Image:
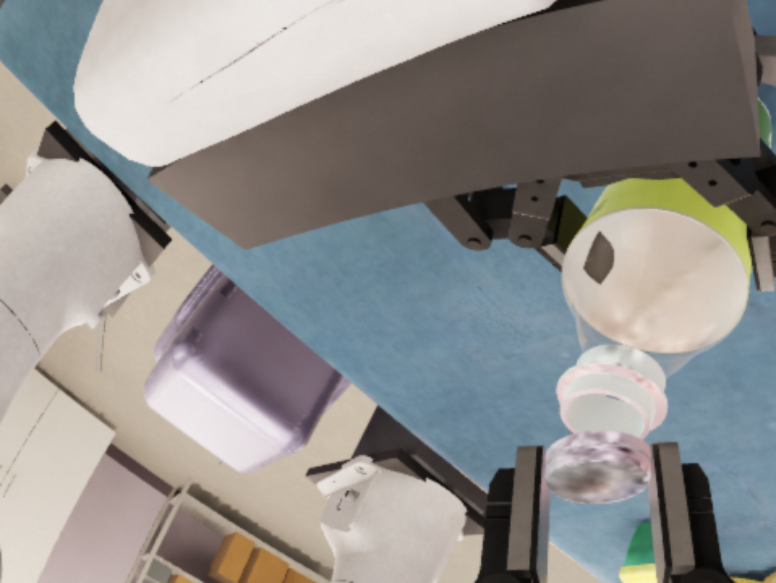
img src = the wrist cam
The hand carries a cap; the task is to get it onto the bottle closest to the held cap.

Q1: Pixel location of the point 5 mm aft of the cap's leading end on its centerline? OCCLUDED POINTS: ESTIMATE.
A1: [599, 473]

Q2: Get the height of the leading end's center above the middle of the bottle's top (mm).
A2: 9.0

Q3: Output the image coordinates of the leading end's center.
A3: [598, 456]

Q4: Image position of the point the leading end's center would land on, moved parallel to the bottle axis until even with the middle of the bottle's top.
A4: [605, 429]

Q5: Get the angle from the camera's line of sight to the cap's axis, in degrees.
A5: 62

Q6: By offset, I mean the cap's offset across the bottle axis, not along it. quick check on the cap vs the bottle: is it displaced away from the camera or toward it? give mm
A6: away from the camera, 3.8 mm

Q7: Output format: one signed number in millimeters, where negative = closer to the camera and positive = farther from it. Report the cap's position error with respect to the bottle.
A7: 3.8

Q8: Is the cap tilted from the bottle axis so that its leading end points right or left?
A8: Left

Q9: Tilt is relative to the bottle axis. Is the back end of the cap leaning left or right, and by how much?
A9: Right, 15°

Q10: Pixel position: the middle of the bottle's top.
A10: [604, 420]

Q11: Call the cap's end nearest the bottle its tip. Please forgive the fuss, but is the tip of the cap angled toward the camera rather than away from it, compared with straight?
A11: Yes

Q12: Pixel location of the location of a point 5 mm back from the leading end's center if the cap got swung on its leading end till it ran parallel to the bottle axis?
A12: [594, 472]
